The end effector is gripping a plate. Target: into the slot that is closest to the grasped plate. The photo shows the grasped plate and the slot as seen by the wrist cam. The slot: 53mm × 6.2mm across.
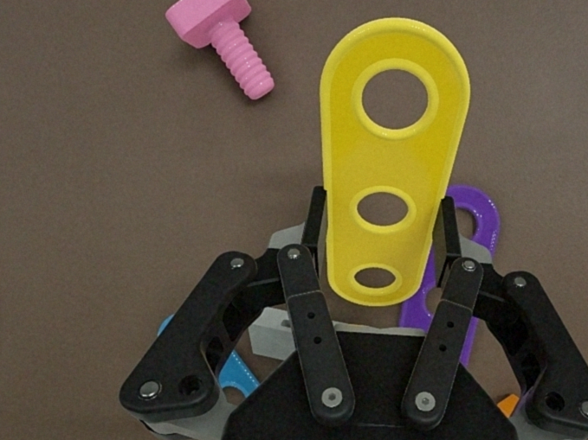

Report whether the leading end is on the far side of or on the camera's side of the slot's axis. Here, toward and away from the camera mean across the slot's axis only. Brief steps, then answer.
Leading end at (372, 303), slot at (320, 330)
Gap along the axis ≈ 28.1 mm
Pushed straight in, it lands at (369, 334)
Its miss has a component of 3.5 px towards the camera
Scale that way ≈ 1.14 px/mm
Offset = 3.5 / 1.14 = 3.1 mm
Answer: Camera's side
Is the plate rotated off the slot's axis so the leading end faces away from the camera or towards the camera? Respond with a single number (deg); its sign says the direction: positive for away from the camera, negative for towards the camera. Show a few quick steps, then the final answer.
If it were straight, the plate would be seen about 47° from end-on
It's seen about 33° from end-on
Its rear end leans 47 - 33 = 14° towards the camera, so its leading end points away from the camera
Answer: +14
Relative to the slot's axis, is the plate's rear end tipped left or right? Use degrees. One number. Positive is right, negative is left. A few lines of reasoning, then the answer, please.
Leading end at (372, 303)
50 mm back along its center line: (378, 250)
If it were straight, that would be at (378, 235)
The difference has a component of 0.9 px left
At about 1.92 px/mm, that's 0.9 / 1.92 = 0.5 mm
Its rear end leans asin(0.5 / 50) = 1° that way, so its leading end points right
Answer: -1
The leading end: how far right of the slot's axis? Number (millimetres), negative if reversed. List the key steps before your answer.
Leading end at (372, 303), slot at (320, 330)
Gap along the axis ≈ 28.1 mm
Pushed straight in, it lands at (369, 334)
Its miss has a component of 49.0 px right
Scale that way ≈ 1.54 px/mm
Offset = 49.0 / 1.54 = 31.8 mm
Answer: +31.8
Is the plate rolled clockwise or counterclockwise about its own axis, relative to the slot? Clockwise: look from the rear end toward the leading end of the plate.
Counterclockwise
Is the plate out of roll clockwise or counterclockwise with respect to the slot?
Counterclockwise
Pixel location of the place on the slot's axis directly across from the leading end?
(319, 299)
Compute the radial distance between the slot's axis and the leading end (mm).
31.9 mm
